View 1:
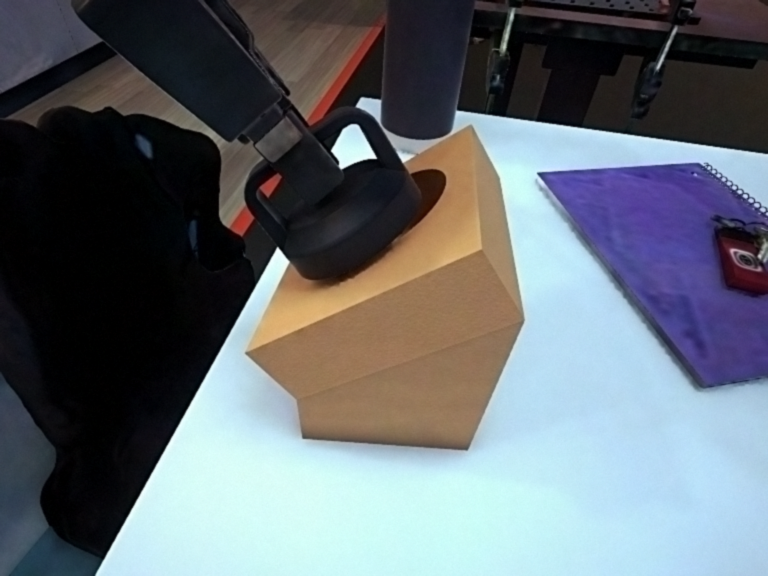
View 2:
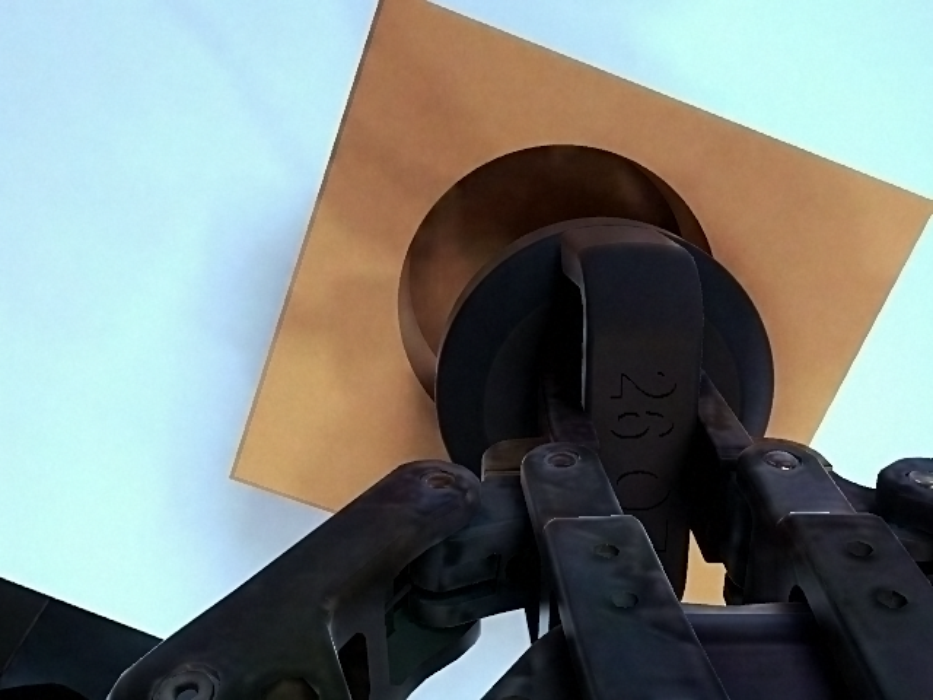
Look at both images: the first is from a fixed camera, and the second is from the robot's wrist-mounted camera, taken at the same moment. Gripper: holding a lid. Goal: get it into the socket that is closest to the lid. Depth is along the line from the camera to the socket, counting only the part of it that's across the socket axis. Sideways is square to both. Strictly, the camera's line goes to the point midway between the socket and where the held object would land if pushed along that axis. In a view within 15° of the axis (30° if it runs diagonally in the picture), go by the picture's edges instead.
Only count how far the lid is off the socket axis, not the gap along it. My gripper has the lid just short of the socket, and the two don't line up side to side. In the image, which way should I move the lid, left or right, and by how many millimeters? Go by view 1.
Right, 16 mm
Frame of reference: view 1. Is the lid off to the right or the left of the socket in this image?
The left
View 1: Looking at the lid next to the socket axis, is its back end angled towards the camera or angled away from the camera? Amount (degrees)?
Towards, 1.3°
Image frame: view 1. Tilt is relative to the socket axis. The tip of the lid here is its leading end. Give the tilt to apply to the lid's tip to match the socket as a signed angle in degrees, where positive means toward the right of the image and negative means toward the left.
+2.2°
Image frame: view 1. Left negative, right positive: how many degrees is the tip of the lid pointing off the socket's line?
-2.2°
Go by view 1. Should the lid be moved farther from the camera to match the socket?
Yes
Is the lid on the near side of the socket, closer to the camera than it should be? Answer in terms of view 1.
Yes
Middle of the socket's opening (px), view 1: (383, 214)
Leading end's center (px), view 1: (357, 229)
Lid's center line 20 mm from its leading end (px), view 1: (336, 199)
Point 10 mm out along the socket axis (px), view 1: (373, 199)
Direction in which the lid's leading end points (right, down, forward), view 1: [0.51, 0.70, 0.49]
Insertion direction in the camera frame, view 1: [0.55, 0.69, 0.47]
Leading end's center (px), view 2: (594, 376)
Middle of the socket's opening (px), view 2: (557, 308)
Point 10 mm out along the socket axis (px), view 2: (561, 319)
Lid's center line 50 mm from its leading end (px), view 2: (635, 453)
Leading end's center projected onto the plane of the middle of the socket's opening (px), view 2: (592, 370)
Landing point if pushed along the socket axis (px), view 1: (362, 236)
